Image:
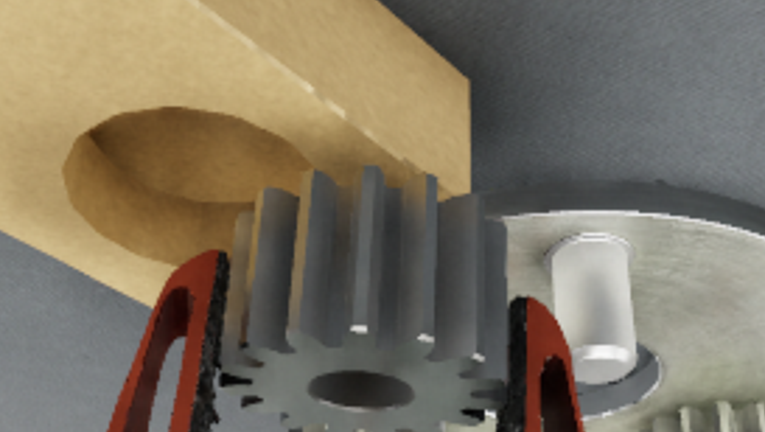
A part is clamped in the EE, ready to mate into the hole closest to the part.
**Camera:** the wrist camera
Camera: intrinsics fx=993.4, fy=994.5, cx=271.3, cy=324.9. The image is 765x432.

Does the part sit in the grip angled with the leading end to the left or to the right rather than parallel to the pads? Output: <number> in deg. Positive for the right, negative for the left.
-0.9
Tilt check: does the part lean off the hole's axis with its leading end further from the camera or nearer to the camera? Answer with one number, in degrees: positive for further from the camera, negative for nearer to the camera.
-4.3
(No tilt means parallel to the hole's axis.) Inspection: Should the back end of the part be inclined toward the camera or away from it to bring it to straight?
The back end should be inclined 4.3° toward the camera.
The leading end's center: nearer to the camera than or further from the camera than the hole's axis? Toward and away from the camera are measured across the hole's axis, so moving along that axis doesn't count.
nearer
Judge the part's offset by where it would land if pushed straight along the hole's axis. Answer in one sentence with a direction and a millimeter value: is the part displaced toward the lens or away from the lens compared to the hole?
It is displaced 3.0 mm toward the lens.
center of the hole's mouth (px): (195, 198)
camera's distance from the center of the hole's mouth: 16.3 cm
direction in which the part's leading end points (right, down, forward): [0.09, -0.90, 0.43]
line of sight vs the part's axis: 59.5°
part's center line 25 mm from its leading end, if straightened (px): (362, 385)
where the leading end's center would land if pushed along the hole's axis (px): (371, 205)
